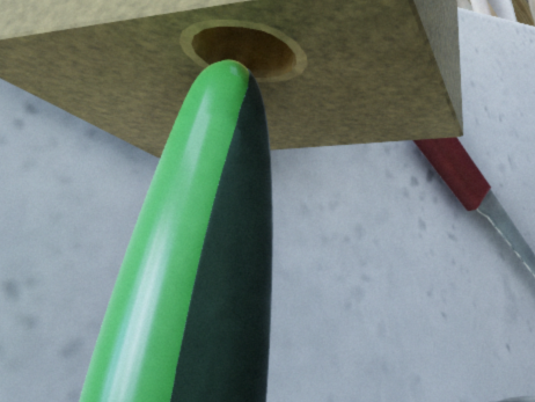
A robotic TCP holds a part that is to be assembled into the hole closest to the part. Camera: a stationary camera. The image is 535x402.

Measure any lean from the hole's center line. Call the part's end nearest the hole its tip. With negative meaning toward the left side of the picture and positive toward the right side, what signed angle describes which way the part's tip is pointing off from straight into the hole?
-2°

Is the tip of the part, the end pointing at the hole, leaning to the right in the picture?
No

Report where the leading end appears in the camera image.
[231, 62]

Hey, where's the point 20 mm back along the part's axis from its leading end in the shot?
[211, 191]

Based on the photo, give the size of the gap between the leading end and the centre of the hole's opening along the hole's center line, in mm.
2 mm

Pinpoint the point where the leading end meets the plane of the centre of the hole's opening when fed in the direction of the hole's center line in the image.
[233, 52]
